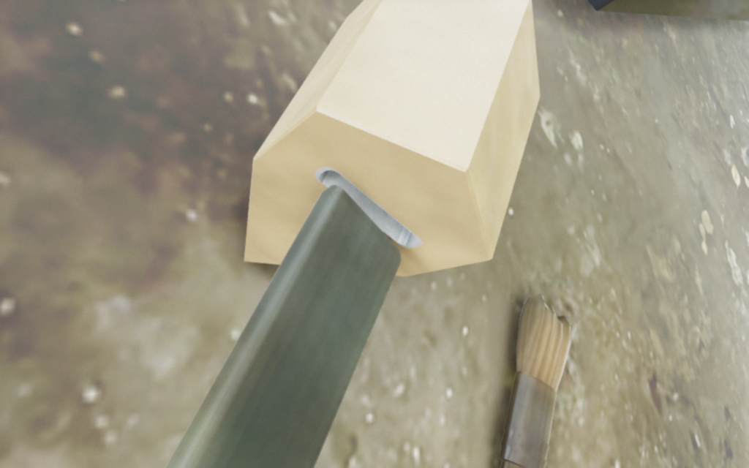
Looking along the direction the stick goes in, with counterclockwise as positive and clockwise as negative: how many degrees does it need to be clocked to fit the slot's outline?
13°
